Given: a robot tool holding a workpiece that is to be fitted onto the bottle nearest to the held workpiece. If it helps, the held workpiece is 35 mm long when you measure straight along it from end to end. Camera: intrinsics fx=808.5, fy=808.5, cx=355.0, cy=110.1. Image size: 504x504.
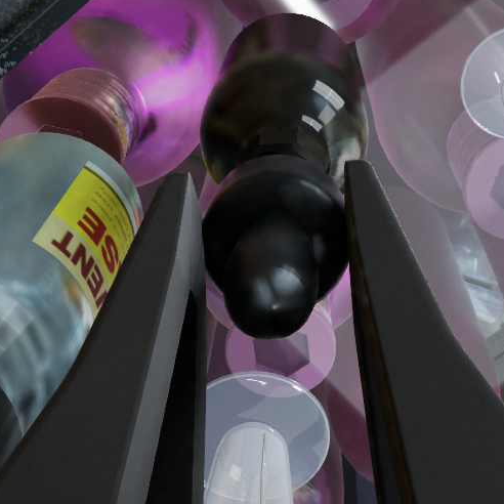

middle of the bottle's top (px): [280, 185]
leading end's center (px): [278, 221]
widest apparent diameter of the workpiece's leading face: 140 px
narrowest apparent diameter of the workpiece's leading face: 134 px
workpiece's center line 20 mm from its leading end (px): [273, 264]
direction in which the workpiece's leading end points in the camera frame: [-0.06, -0.16, 0.99]
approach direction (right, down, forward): [-0.06, -0.30, 0.95]
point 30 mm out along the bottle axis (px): [274, 266]
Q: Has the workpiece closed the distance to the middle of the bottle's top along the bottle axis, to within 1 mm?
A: no
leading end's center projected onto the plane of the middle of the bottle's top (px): [281, 176]
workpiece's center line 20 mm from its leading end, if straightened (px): [273, 285]
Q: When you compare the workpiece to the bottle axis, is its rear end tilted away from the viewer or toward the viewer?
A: toward
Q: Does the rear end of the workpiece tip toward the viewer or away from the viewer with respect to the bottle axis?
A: toward
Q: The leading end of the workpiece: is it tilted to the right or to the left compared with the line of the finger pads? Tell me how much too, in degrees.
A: right, 1 deg
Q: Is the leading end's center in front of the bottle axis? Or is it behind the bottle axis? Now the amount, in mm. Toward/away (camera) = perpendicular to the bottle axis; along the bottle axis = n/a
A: in front, 2 mm
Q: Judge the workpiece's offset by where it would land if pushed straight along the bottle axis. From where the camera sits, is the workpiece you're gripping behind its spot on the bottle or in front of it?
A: In front
